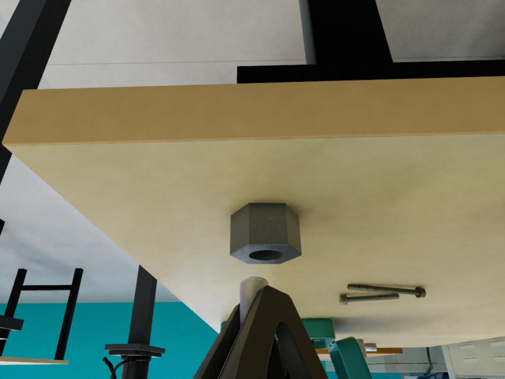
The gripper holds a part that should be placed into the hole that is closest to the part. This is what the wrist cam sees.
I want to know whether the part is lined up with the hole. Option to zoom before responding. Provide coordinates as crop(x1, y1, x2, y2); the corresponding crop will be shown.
crop(190, 220, 290, 320)
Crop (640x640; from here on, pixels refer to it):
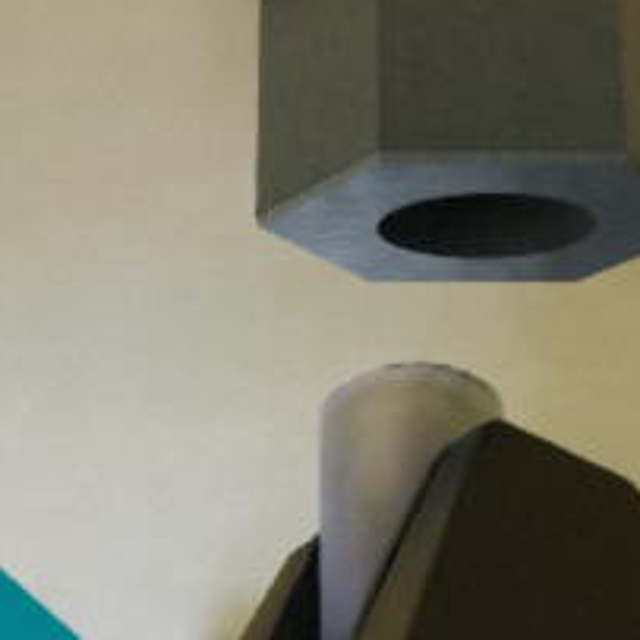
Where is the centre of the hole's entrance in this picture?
(486, 227)
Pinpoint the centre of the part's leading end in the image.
(410, 406)
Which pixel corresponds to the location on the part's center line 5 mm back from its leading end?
(413, 477)
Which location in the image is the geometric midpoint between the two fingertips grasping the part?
(474, 519)
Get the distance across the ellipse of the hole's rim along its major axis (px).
221 px
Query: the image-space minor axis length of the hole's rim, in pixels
66 px
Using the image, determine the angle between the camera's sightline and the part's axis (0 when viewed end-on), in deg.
60 degrees
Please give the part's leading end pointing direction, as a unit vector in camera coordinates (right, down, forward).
[-0.04, -0.70, 0.71]
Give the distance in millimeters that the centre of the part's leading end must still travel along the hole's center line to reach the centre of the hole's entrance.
13 mm
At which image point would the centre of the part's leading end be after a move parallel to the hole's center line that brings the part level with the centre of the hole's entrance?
(408, 219)
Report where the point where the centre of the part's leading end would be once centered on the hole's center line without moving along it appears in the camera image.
(492, 412)
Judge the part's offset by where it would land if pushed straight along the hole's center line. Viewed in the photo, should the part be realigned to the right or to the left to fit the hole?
Right
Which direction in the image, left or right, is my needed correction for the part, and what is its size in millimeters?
Right, 5 mm
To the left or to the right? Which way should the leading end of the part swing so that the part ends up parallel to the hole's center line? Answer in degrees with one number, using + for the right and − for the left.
2
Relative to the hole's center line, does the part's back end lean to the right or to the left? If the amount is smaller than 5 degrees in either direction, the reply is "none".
none
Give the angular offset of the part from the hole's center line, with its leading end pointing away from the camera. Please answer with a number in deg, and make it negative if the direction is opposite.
17
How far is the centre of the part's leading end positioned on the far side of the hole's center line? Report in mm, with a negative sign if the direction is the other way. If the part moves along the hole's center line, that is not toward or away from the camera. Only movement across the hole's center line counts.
-2
